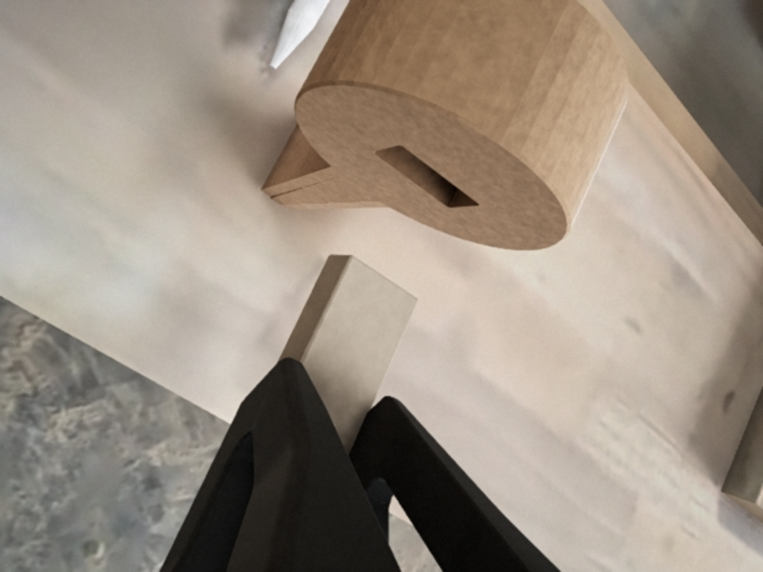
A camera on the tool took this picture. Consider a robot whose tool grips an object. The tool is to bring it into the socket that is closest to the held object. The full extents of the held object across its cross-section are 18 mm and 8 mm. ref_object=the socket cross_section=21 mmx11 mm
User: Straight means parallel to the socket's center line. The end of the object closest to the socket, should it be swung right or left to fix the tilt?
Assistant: It should be swung right.

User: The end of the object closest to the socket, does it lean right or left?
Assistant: It leans left.

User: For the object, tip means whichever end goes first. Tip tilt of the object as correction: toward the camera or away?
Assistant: As correction, the tip should be tilted 3° toward the camera.
